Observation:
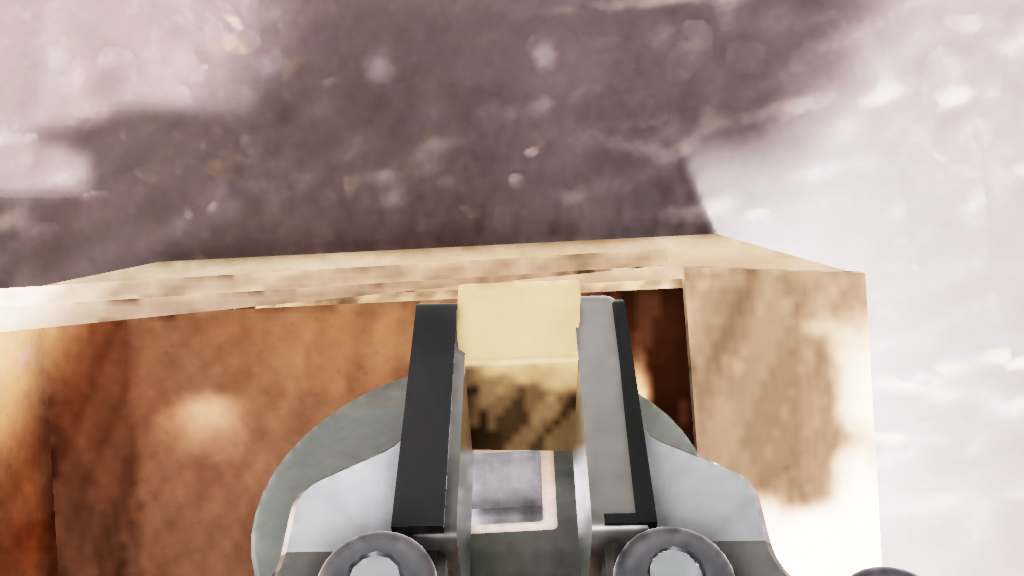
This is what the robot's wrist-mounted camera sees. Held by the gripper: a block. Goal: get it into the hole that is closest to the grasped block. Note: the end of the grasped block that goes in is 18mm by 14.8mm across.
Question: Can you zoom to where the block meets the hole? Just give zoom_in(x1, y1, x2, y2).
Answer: zoom_in(320, 200, 690, 570)
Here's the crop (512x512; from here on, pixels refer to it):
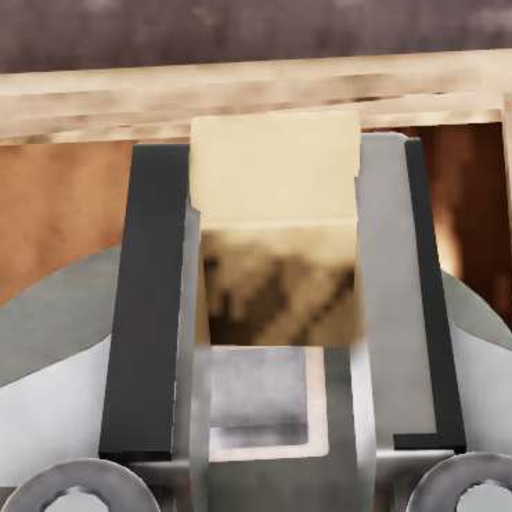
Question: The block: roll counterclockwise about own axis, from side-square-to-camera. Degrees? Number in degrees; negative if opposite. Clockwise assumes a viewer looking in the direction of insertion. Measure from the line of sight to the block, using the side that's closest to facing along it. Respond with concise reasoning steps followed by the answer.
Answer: Across its leading end, its midline runs from [197, 289] to [364, 291]
Square to the camera, that would run from [197, 286] to [364, 293]
So it's rolled about 2° counterclockwise
Answer: 2
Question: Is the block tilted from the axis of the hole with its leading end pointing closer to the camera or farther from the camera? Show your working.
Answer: Leading end at [280, 290]
20 mm back along its center line: [285, 162]
If it were straight, that would be at [266, 128]
The difference has a component of 28.8 px closer to the camera
At about 5.32 px/mm, that's 28.8 / 5.32 = 5.4 mm
Its back end leans asin(5.4 / 20) = 16° that way, so its leading end points farther from the camera
Answer: Farther
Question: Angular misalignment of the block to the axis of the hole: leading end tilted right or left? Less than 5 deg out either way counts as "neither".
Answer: neither
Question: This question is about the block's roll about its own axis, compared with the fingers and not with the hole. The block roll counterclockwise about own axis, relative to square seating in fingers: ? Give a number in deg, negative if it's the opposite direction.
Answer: -1
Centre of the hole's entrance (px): [221, 397]
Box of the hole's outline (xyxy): [129, 345, 308, 454]
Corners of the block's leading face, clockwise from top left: [200, 235], [360, 237], [368, 349], [194, 347]
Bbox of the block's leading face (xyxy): [194, 235, 368, 349]
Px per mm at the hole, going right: 8.9
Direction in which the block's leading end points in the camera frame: [-0.01, 0.71, 0.71]
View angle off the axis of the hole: 48 deg
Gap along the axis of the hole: 14.2 mm
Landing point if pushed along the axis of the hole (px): [290, 390]
